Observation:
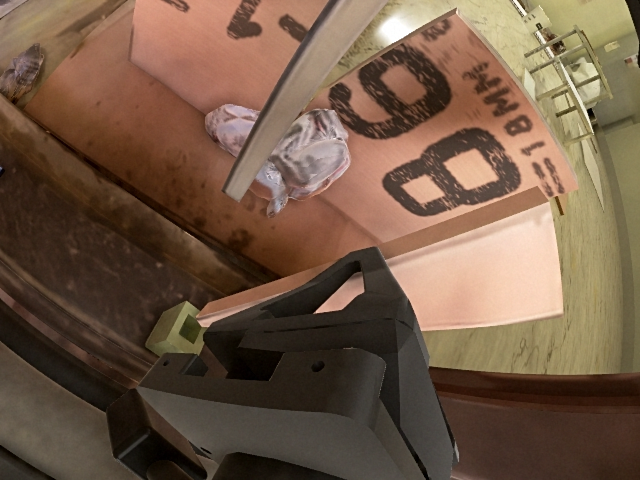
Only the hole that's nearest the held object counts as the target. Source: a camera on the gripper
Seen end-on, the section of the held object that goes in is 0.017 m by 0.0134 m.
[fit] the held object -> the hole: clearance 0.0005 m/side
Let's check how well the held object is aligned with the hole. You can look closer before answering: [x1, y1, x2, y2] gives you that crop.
[160, 250, 260, 350]
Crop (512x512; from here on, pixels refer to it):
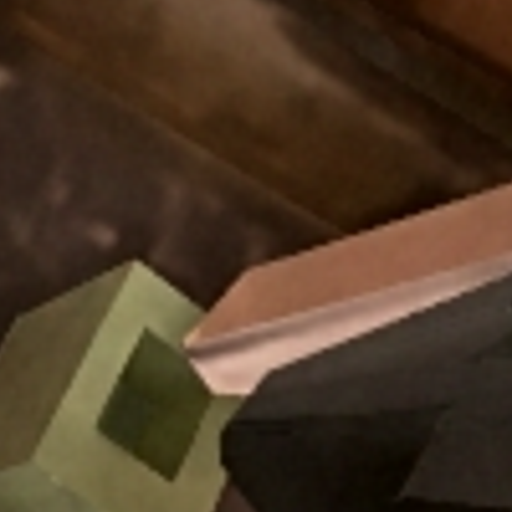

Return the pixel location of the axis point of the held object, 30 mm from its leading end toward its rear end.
[372, 315]

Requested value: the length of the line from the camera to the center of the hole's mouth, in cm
24.0 cm

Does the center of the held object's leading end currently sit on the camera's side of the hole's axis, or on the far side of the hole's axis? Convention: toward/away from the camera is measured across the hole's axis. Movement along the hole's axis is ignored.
Far side

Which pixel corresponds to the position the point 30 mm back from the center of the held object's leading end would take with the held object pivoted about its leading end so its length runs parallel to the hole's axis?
[347, 283]

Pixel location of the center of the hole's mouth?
[158, 405]

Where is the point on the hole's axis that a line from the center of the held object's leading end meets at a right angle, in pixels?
[192, 393]

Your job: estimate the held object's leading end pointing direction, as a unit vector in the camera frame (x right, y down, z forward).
[-0.85, 0.22, 0.48]

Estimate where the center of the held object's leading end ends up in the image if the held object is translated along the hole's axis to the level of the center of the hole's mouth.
[194, 344]

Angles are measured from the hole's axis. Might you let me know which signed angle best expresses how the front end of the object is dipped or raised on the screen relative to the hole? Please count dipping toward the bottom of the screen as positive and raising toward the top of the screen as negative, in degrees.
-9.5°

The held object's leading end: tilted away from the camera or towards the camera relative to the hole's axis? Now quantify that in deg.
Towards, 4.5°

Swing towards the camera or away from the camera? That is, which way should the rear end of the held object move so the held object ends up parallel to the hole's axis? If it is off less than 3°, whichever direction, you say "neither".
Towards

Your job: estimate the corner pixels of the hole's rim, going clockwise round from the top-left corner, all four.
[145, 326], [220, 382], [173, 484], [93, 428]

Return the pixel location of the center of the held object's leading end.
[229, 330]

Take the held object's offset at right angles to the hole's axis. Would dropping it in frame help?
Yes

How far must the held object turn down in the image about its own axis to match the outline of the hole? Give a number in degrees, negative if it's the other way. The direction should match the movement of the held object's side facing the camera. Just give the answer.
13.7

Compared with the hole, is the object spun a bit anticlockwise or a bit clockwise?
clockwise

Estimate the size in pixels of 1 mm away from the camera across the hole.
5.9

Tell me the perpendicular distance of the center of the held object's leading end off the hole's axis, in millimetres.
11.5 mm
